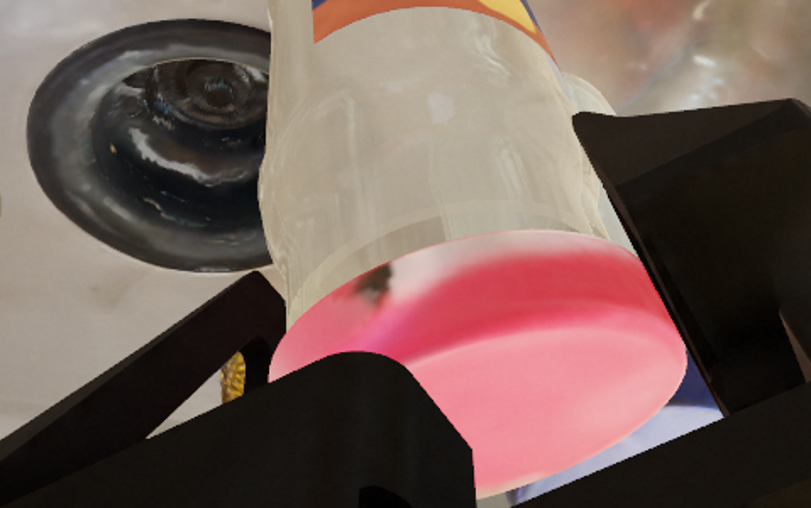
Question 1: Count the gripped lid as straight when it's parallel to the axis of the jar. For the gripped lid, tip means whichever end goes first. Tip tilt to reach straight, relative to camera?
5.2° away from the camera.
